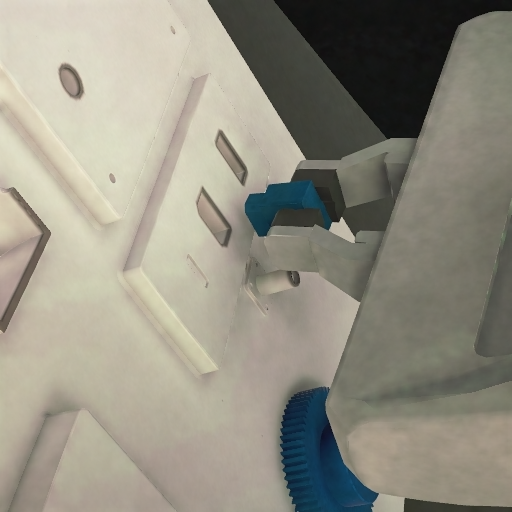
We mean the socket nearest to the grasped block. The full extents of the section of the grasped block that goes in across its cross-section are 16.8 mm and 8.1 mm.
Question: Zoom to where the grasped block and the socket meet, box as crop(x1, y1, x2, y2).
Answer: crop(170, 150, 300, 280)
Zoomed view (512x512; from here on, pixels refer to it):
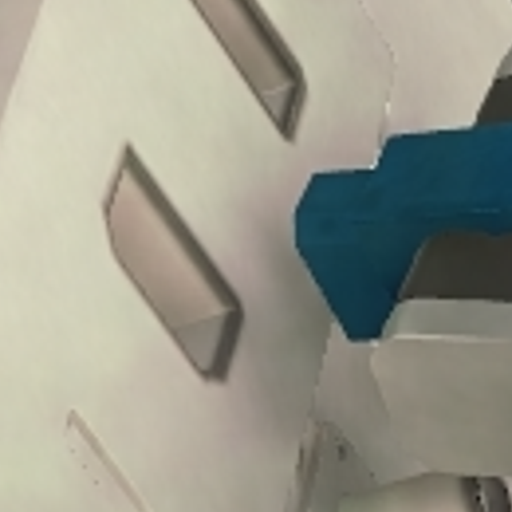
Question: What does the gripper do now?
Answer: Tilt the grasped block's rear end 11 degrees toward the top of the picture and 6 degrees further from the camera, pivoting on its leading end. Move the grasped block 4 mm toward the top of the picture and 11 mm nearer to the camera. Then guide it straight in.
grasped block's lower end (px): (335, 265)
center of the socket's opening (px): (172, 272)
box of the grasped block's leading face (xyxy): [292, 172, 380, 342]
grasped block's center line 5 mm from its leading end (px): (381, 261)
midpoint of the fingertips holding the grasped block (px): (438, 251)
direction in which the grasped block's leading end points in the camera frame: [-0.86, 0.06, 0.51]
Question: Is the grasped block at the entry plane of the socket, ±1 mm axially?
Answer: no
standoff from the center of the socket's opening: 11 mm
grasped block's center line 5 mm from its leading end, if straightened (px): (381, 250)
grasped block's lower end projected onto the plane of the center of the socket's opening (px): (236, 298)
